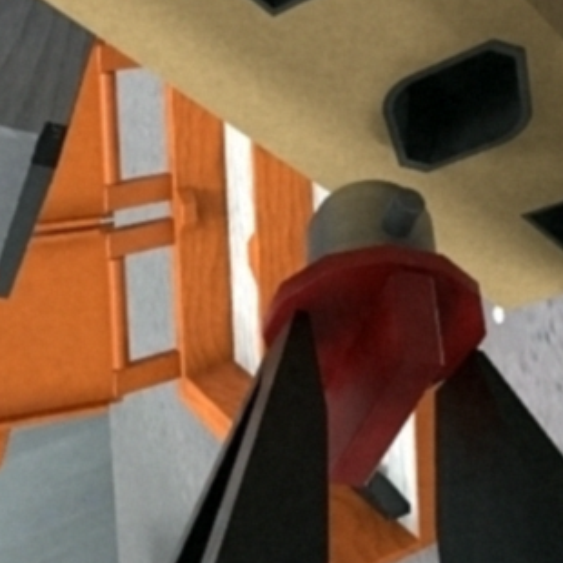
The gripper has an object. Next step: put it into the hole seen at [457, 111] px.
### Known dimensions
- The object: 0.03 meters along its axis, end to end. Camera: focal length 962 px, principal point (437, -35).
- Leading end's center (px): (368, 215)
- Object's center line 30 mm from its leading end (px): (382, 424)
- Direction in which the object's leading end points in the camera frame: [-0.11, -0.55, 0.83]
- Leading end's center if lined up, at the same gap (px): (458, 191)
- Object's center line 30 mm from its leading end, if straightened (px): (354, 454)
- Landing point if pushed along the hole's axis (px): (373, 137)
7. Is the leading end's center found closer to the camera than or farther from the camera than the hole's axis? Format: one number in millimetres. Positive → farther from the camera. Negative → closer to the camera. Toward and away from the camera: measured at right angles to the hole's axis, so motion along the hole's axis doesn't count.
+6.8
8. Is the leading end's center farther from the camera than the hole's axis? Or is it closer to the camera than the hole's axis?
Farther
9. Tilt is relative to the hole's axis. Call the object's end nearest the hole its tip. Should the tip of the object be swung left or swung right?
It should be swung right.
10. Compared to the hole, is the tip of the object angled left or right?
Left.
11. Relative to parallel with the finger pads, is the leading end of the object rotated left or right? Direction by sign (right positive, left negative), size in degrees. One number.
0
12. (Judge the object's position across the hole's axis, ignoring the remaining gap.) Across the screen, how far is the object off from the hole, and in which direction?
11.8 mm to the left
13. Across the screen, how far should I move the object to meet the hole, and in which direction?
11.8 mm to the right
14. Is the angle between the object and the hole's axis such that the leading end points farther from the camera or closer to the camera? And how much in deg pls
Farther, 14°
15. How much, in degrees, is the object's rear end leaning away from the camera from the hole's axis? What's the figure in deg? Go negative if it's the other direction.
-14
